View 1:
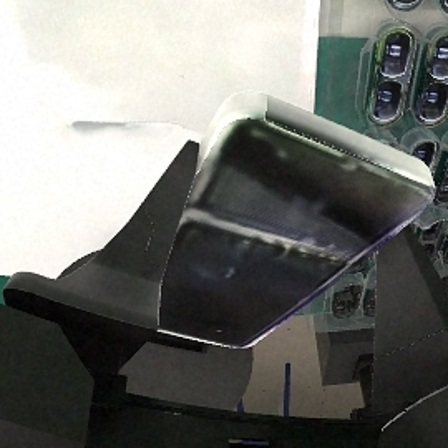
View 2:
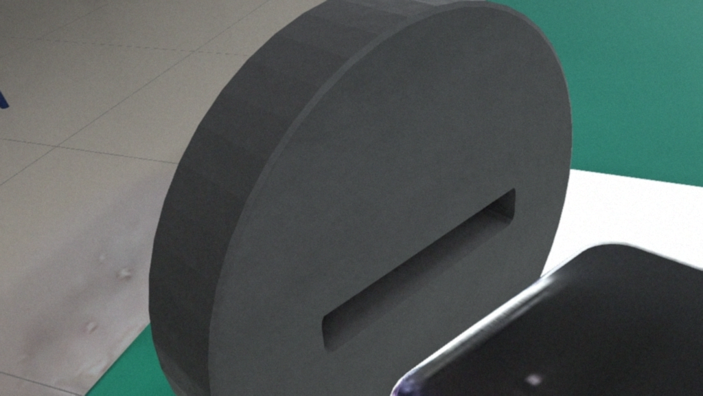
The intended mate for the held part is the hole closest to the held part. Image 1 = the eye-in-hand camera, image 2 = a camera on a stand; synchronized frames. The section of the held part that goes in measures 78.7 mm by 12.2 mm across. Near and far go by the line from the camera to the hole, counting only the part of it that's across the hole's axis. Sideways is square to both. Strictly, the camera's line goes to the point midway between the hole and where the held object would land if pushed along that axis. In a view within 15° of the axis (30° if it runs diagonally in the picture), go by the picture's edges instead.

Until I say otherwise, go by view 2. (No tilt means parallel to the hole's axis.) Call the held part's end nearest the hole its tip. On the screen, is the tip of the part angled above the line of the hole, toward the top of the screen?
No
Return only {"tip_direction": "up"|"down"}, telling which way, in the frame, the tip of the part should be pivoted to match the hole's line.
{"tip_direction": "up"}
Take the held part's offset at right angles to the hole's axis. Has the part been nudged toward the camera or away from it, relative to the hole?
Toward it
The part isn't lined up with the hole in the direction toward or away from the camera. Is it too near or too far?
Too near
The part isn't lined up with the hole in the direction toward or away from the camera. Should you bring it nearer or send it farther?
Farther
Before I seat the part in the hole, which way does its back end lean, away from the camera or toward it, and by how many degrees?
Toward the camera, by 8 degrees.
